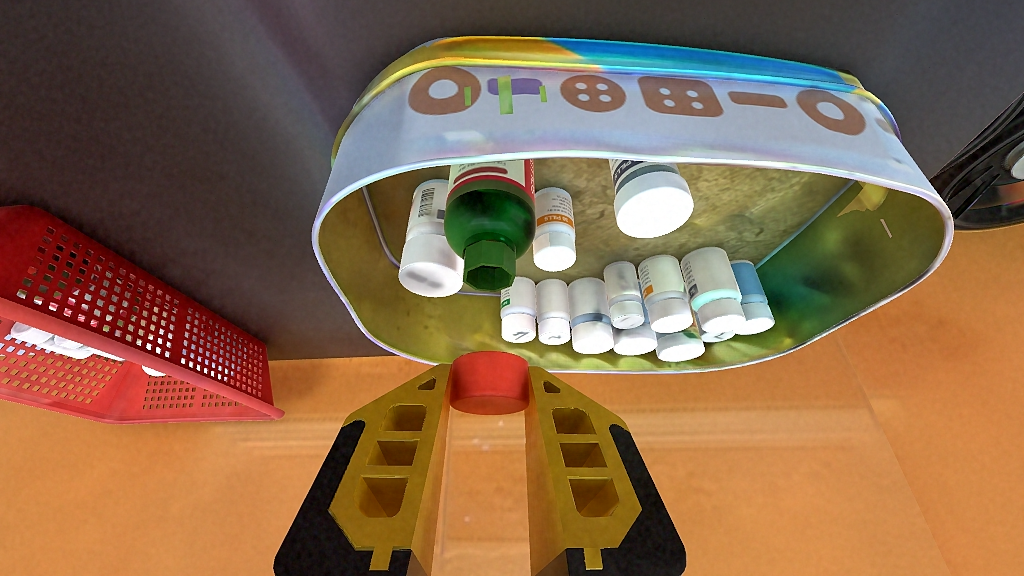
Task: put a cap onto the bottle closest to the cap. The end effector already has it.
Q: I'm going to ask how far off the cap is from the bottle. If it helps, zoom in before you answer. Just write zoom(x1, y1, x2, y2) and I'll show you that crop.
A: zoom(330, 220, 580, 470)
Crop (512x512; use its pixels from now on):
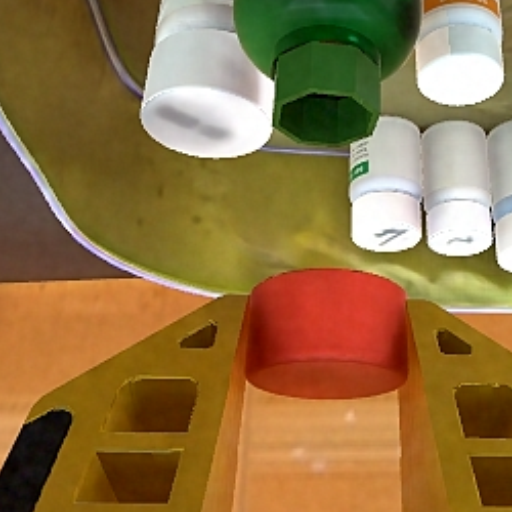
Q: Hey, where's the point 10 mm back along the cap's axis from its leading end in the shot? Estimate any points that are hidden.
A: (327, 353)
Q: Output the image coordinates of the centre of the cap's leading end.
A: (329, 296)
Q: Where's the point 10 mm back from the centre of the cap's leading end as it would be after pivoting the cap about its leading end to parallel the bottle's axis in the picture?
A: (327, 353)
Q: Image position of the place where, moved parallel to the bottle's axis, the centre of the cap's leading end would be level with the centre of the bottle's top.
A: (334, 120)
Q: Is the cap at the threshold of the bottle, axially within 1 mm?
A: no
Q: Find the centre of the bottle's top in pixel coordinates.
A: (325, 119)
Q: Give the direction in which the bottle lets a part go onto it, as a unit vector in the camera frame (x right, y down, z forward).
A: [0.00, -0.85, 0.52]
